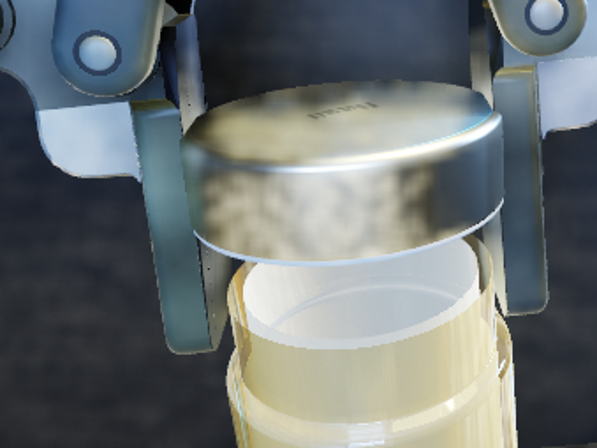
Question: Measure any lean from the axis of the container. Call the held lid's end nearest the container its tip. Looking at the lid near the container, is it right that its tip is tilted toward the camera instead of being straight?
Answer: Yes
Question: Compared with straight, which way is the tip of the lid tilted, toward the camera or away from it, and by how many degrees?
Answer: Toward the camera, 3°
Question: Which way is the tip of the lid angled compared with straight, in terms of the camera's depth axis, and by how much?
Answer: Toward the camera, 3°
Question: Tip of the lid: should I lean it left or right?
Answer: Right.
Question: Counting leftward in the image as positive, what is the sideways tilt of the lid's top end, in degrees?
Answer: -2°
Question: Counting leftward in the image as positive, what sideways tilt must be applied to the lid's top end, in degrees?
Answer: 2°
